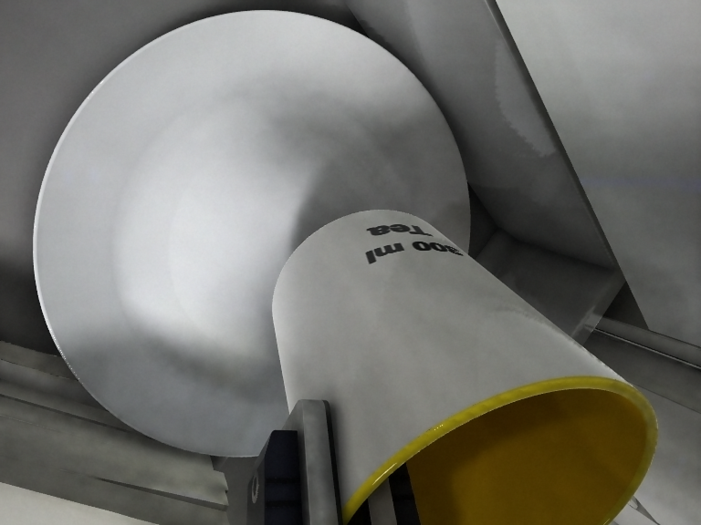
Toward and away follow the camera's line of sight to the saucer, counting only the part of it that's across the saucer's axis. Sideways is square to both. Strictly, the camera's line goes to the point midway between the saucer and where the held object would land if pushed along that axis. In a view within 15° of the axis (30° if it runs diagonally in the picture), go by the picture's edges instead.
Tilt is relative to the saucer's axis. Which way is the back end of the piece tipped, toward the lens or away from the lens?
Toward the lens
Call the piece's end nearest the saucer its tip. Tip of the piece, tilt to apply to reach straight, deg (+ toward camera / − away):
3°
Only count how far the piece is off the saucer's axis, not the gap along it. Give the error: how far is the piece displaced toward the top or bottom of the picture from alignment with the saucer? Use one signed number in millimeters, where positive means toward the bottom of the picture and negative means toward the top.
+2.4 mm
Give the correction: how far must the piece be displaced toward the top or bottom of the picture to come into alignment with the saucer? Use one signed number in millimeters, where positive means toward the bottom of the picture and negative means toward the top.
-2.4 mm
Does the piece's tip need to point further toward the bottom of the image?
Yes
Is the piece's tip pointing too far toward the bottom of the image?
No
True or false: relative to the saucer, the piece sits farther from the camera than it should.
True
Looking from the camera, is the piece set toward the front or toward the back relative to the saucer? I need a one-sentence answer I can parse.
It is set toward the back.
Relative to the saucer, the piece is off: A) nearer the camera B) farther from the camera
B
